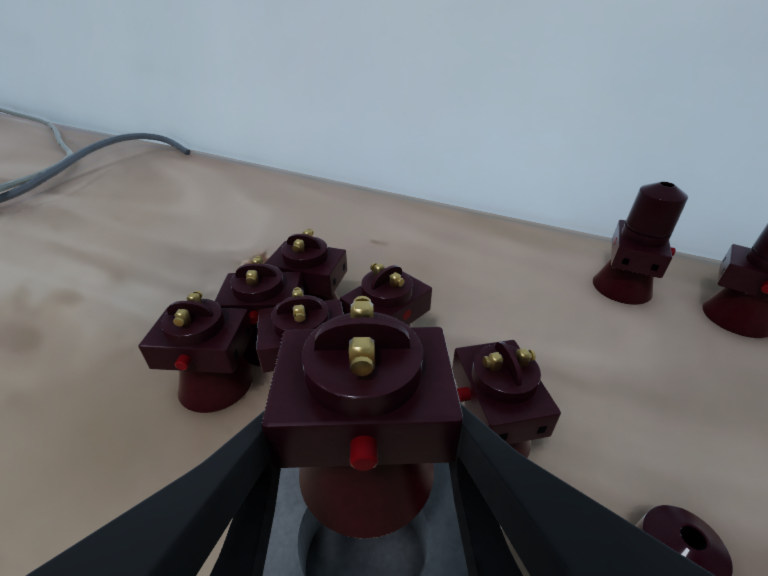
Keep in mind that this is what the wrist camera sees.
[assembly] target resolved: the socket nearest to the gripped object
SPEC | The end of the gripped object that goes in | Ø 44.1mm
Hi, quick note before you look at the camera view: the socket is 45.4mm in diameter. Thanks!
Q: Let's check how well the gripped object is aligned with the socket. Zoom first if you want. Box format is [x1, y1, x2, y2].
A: [210, 206, 580, 576]
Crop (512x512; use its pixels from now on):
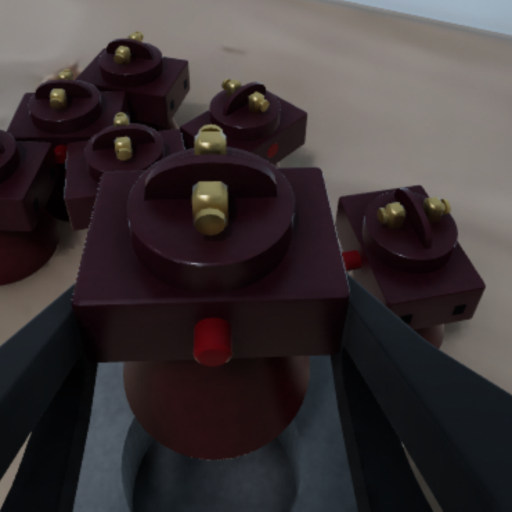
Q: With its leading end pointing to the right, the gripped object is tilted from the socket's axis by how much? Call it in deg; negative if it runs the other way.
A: -0.3
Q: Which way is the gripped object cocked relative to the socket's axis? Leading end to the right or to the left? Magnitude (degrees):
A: 0.3° left
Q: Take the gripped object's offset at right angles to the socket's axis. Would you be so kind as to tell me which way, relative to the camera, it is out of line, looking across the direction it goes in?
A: Away from the camera
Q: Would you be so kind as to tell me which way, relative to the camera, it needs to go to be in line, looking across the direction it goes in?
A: Toward the camera
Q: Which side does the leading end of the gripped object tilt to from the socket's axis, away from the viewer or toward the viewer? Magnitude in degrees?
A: 0.9° toward
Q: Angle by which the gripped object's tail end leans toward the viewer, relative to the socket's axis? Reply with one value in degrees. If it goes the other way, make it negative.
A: -0.9
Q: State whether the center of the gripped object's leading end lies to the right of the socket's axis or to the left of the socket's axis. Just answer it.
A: Right
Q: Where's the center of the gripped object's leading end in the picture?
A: [217, 361]
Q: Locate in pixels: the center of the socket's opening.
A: [212, 452]
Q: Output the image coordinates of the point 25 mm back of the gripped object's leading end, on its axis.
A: [214, 296]
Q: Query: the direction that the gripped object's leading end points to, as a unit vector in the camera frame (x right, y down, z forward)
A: [-0.01, 0.81, 0.59]
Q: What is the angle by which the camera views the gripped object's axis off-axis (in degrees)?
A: 30.2
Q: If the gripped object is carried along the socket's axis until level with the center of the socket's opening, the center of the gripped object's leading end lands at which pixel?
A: [219, 412]
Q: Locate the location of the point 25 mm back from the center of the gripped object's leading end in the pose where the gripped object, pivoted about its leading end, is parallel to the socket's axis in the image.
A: [214, 298]
